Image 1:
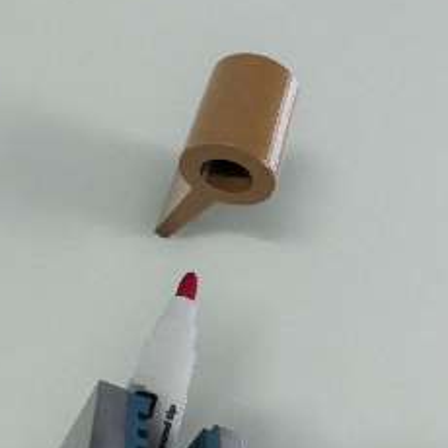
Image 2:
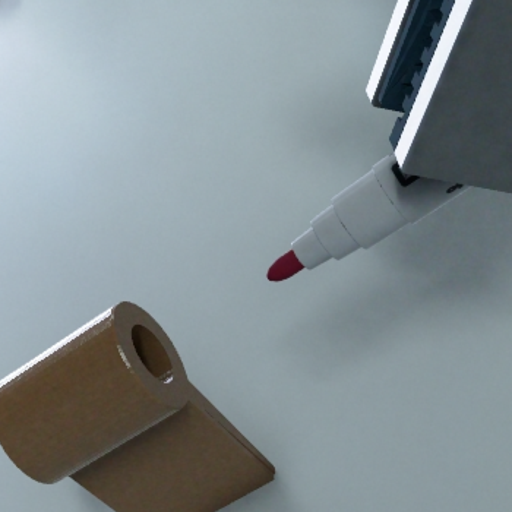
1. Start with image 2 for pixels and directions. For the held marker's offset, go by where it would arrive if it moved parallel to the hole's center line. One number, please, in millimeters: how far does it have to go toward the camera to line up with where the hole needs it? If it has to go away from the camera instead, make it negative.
-1.7 mm
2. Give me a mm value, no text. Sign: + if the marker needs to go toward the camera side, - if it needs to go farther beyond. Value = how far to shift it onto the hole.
-1.7
